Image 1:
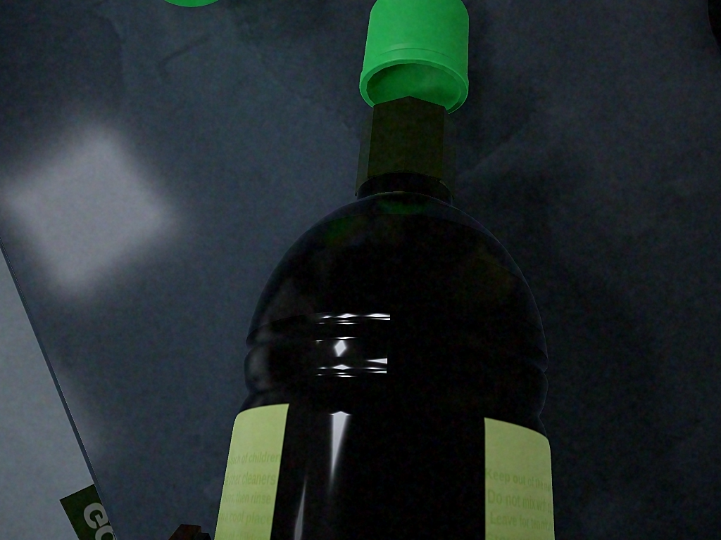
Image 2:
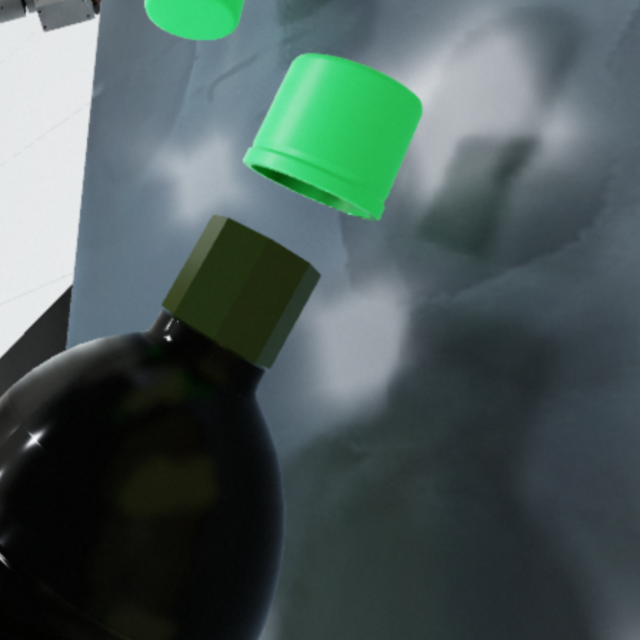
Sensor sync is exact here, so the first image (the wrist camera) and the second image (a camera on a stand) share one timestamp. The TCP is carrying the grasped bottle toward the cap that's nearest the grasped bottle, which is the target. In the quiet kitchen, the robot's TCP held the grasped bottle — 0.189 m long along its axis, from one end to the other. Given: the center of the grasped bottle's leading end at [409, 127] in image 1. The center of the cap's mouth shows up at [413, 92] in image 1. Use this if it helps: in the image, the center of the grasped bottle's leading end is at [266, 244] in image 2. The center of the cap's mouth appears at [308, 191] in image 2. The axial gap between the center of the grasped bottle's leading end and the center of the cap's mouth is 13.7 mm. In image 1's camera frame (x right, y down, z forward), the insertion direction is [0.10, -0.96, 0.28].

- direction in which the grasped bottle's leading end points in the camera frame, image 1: [0.08, -0.91, 0.40]
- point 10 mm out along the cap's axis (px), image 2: [288, 234]
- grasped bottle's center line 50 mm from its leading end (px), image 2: [144, 465]
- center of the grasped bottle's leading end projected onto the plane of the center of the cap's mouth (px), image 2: [294, 183]
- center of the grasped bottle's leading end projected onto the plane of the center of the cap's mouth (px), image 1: [412, 82]
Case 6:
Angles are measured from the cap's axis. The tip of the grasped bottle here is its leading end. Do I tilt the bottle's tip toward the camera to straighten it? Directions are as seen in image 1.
Yes.
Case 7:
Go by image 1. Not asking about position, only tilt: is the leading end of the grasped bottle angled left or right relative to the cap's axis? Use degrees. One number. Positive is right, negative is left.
-0.9
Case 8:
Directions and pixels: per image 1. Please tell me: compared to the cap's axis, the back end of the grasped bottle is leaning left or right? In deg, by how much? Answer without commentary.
right, 0.9°
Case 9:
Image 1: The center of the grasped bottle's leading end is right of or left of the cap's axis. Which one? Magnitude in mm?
left, 0.3 mm
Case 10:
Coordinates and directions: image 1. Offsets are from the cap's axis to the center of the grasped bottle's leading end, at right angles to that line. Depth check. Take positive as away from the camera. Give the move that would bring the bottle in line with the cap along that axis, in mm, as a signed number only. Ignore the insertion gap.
+4.7
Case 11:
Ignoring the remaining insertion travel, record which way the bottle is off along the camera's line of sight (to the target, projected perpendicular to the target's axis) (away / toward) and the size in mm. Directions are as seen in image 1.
Toward, 4.7 mm
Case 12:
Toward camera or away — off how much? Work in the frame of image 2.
3.3 mm toward the camera.
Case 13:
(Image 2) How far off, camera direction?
3.3 mm too close to the camera.
